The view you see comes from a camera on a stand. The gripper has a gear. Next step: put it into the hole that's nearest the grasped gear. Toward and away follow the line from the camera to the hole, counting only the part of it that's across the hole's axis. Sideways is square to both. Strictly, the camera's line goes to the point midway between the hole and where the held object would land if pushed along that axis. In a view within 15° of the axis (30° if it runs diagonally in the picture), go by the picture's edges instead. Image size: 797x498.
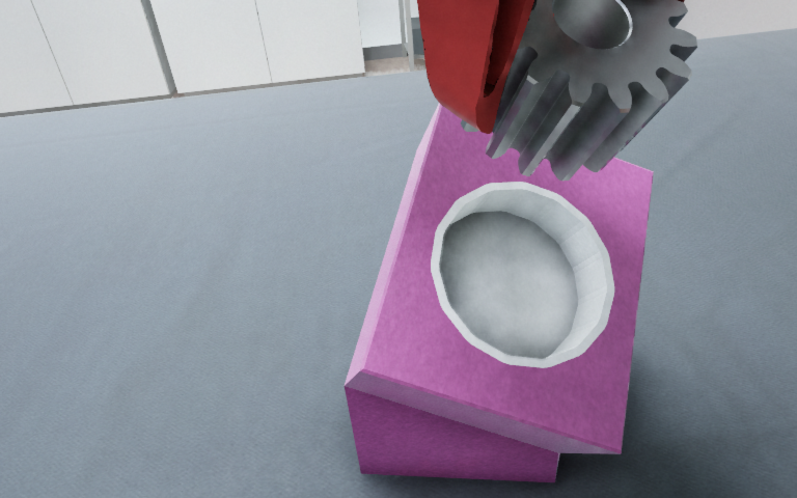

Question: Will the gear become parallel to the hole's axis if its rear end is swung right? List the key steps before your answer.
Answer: Leading end at (540, 99)
20 mm back along its center line: (579, 36)
If it were straight, that would be at (585, 40)
The difference has a component of 7.0 px left
At about 5.1 px/mm, that's 7.0 / 5.1 = 1.4 mm
Its rear end leans asin(1.4 / 20) = 4° that way, so its leading end points right
Answer: Yes
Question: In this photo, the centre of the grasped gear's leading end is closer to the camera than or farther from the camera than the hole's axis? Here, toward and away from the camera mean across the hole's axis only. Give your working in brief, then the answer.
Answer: Leading end at (540, 99), hole at (525, 269)
Gap along the axis ≈ 28.4 mm
Pushed straight in, it lands at (495, 159)
Its miss has a component of 59.6 px farther from the camera
Scale that way ≈ 3.23 px/mm
Offset = 59.6 / 3.23 = 18.5 mm
Answer: Farther
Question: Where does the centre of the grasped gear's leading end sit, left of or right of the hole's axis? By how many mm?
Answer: 26.0 mm left
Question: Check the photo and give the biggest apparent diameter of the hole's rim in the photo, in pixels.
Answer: 179
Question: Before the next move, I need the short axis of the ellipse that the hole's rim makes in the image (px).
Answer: 155
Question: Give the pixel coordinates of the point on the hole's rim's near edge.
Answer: (469, 330)
